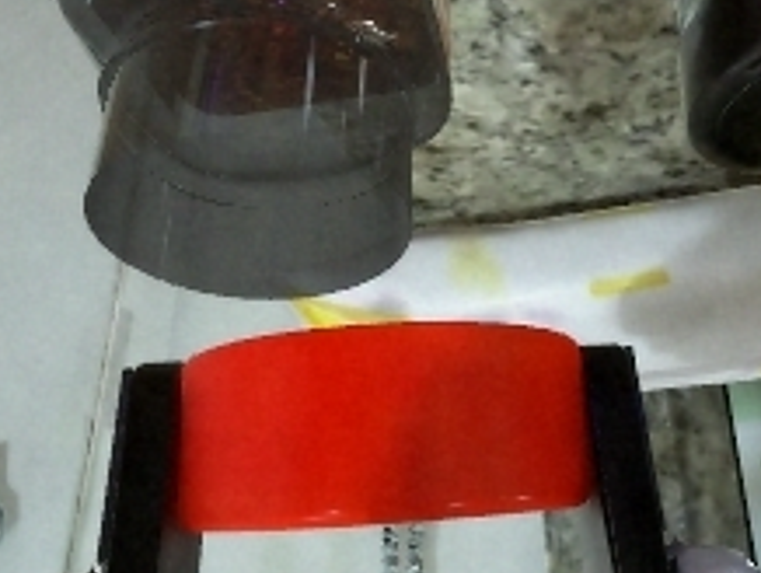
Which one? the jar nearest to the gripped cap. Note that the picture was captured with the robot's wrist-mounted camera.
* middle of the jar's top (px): (253, 230)
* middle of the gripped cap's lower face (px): (384, 358)
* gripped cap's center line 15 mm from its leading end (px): (387, 465)
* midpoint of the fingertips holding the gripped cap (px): (384, 355)
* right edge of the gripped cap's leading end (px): (571, 352)
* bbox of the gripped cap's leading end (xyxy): [182, 319, 579, 384]
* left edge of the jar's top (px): (84, 220)
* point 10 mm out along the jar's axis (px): (247, 287)
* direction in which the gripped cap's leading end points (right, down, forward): [-0.05, -0.96, 0.28]
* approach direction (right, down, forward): [-0.02, -0.87, 0.50]
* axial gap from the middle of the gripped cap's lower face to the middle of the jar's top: 23 mm
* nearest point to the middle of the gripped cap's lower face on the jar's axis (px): (239, 364)
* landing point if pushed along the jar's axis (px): (386, 223)
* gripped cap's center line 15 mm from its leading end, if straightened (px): (382, 461)
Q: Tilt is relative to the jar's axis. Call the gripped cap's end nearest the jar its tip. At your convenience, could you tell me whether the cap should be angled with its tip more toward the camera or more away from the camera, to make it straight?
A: Away
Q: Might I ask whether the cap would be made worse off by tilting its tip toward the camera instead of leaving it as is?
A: Yes
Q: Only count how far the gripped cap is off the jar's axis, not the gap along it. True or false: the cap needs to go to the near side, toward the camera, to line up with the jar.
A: False
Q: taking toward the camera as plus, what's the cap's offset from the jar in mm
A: +5 mm
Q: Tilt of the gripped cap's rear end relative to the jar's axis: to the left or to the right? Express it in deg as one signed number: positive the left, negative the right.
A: -4
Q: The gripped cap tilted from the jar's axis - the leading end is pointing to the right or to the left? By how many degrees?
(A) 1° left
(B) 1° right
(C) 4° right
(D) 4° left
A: D
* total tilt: 14°
